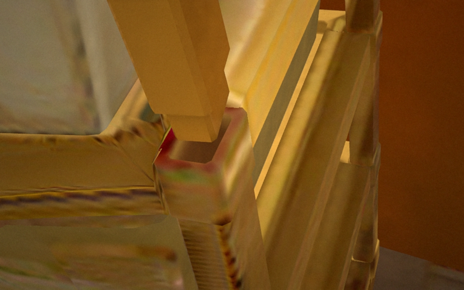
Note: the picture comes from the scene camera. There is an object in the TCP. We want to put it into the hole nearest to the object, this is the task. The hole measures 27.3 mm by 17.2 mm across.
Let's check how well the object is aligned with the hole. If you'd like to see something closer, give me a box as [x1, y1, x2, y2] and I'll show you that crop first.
[100, 0, 360, 260]
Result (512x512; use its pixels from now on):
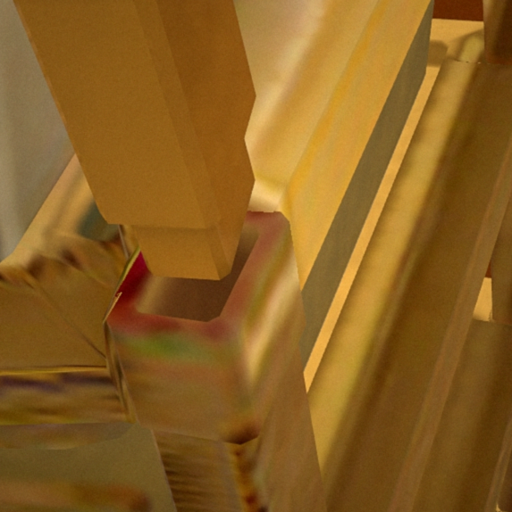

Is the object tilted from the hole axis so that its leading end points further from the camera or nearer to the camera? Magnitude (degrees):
Further, 9 deg

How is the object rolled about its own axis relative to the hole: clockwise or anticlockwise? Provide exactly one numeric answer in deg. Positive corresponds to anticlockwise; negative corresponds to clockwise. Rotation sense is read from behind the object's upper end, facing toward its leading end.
+6

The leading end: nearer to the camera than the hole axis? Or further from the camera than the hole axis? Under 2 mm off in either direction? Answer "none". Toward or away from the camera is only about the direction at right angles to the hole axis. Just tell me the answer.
Further

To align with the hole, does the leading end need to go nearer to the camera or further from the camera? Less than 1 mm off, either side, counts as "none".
Nearer

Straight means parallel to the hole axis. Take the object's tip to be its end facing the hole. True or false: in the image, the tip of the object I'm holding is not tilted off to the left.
True
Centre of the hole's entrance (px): (198,267)
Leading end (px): (202,223)
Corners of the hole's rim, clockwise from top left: (182,216), (265,225), (216,324), (129,311)
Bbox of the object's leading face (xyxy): [145, 170, 257, 280]
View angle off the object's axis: 42 deg
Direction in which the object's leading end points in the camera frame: [0.17, 0.60, 0.78]
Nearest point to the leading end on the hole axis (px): (194,247)
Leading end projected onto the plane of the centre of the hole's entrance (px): (206,243)
